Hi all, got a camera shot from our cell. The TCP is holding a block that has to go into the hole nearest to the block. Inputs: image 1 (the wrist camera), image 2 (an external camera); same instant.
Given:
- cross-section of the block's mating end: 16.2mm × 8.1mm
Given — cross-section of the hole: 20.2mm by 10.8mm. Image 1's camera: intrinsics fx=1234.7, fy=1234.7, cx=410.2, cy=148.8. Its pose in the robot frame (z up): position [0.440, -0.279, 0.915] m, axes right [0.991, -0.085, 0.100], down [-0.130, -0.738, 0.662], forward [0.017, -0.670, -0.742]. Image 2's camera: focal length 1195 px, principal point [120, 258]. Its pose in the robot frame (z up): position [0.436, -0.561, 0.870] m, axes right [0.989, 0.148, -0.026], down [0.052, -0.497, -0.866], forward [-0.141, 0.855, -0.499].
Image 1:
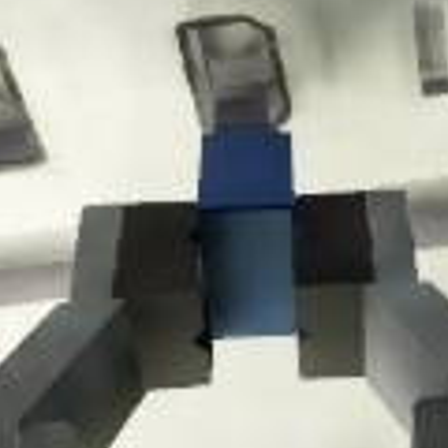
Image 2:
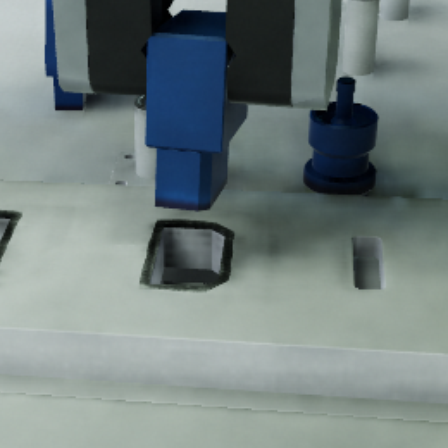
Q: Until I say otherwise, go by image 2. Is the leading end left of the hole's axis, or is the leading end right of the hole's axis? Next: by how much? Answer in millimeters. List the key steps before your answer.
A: Leading end at [192, 193], hole at [189, 254]
Gap along the axis ≈ 14.1 mm
Pushed straight in, it lands at [192, 271]
Its miss has a component of 3.3 px right
Scale that way ≈ 6.15 px/mm
Offset = 3.3 / 6.15 = 0.5 mm
So: 0.5 mm right
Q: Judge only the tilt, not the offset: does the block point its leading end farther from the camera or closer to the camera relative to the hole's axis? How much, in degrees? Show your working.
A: If it were straight, the block would be seen about 63° from end-on
It's seen about 71° from end-on
Its tail end leans 71 - 63 = 8° farther from the camera, so its leading end points closer to the camera
So: 8° closer
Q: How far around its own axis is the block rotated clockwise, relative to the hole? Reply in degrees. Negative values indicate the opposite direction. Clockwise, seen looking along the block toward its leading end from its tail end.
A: 7
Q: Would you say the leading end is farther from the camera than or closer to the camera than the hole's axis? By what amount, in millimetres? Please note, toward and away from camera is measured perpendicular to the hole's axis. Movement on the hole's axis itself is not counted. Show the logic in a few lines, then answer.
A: Image 2: leading end at [192, 193], hole at [189, 254]
Image 1: leading end at [251, 172], hole at [237, 80]
Let g be the gap along the axis, d the offset away from image 2's camera, and s the offset to the right in image 2
s ≈ 0.5 mm
In image 2 it looks 9.4 mm out along the axis: 0.87 g + 0.5 d = 9.4
In image 1 it looks 12.8 mm out along the axis: 0.62 g - 0.75 d - 0.22 s = 12.8
Solving: g = 14.0 mm, d = -5.6 mm
So: 5.6 mm closer
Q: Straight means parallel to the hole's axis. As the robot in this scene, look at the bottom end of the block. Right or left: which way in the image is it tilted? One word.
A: left
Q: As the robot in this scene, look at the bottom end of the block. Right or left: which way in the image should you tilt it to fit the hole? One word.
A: right
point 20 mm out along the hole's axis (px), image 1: [236, 173]
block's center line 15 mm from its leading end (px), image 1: [250, 236]
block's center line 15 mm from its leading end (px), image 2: [196, 98]
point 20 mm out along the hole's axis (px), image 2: [189, 143]
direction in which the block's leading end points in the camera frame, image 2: [-0.02, 0.93, 0.37]
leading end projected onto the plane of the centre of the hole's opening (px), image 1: [250, 108]
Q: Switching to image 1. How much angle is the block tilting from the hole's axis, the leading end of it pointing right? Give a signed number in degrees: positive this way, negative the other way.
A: 0
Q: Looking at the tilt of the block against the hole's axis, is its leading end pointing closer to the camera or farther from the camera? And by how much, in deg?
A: 9° farther
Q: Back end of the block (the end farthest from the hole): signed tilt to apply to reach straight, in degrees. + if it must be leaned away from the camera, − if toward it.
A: 9°
